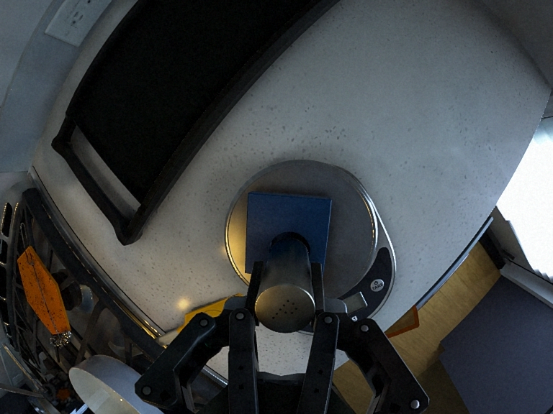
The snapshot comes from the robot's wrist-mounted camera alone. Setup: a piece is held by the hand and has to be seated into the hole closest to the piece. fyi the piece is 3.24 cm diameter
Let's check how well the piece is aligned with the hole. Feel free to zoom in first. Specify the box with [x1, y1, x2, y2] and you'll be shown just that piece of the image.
[230, 190, 370, 330]
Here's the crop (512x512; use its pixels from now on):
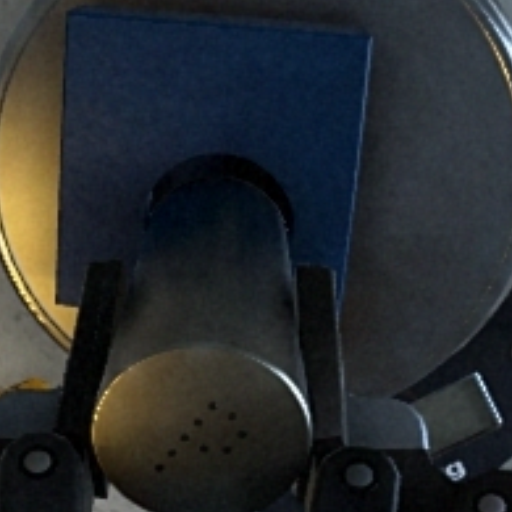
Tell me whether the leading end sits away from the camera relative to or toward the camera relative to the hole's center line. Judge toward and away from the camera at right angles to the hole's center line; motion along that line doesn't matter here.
away
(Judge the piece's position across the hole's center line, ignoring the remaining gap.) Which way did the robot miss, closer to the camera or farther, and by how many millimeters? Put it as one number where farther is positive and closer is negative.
+2.5 mm
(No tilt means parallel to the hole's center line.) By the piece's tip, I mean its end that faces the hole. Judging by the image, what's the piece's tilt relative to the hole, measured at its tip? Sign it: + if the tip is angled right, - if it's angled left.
-3.4°
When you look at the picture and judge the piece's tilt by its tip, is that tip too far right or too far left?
The tip is too far left.
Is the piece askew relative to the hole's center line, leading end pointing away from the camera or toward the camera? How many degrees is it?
0.0°
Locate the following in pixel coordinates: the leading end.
(216, 243)
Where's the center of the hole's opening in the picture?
(217, 226)
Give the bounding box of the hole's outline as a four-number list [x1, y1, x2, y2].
[143, 153, 293, 295]
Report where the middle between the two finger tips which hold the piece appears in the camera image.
(211, 295)
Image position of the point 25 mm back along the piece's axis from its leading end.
(212, 287)
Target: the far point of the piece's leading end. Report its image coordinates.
(199, 306)
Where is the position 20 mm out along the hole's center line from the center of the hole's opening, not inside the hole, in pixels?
(210, 257)
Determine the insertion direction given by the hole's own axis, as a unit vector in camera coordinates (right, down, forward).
[0.13, -0.15, 0.98]
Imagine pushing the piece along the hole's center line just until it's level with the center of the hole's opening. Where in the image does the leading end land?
(217, 236)
